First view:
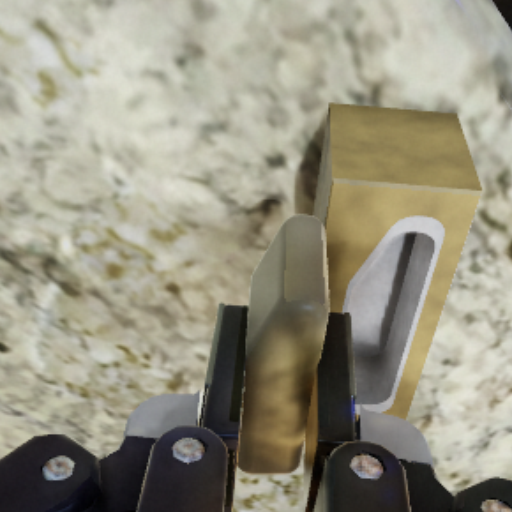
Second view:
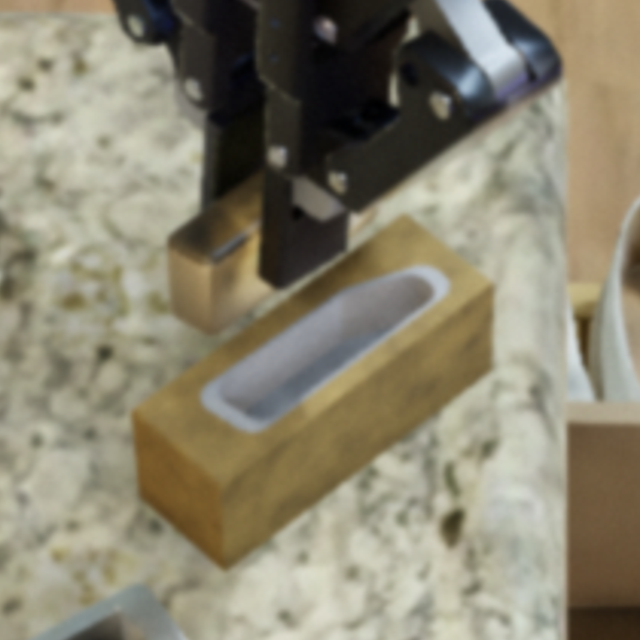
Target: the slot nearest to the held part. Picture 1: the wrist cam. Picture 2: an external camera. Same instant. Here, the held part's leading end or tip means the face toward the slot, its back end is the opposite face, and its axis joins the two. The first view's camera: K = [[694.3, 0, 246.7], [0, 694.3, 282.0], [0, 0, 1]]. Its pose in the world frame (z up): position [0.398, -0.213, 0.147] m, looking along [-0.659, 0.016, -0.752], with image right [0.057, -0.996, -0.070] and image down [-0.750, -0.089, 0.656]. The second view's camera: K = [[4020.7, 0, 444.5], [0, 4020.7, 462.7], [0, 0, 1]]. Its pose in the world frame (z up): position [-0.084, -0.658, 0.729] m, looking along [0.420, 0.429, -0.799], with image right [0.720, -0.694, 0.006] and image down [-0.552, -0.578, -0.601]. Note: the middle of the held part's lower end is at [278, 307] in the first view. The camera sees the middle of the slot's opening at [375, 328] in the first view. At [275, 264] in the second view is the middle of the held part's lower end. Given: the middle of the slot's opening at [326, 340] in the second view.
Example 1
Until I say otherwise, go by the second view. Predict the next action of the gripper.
Move the held part 10.8 mm right and 20.8 mm towards the camera. Then push it straight in.

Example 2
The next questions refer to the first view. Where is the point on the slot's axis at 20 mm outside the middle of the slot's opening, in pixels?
[382, 396]

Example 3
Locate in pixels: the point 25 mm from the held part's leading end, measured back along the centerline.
[273, 396]

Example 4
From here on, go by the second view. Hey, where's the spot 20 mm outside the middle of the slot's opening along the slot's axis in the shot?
[324, 282]

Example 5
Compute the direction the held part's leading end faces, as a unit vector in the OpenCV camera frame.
[0.00, 0.59, 0.80]

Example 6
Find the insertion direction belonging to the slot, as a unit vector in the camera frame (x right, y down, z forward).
[-0.01, 0.60, 0.80]

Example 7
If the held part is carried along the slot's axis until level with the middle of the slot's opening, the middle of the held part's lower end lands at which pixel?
[275, 269]

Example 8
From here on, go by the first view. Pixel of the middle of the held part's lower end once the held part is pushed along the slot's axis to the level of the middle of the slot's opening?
[278, 301]

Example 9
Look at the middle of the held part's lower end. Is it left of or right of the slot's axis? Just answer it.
Left

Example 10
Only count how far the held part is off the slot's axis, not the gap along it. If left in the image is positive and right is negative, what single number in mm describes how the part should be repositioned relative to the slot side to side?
-21.6 mm
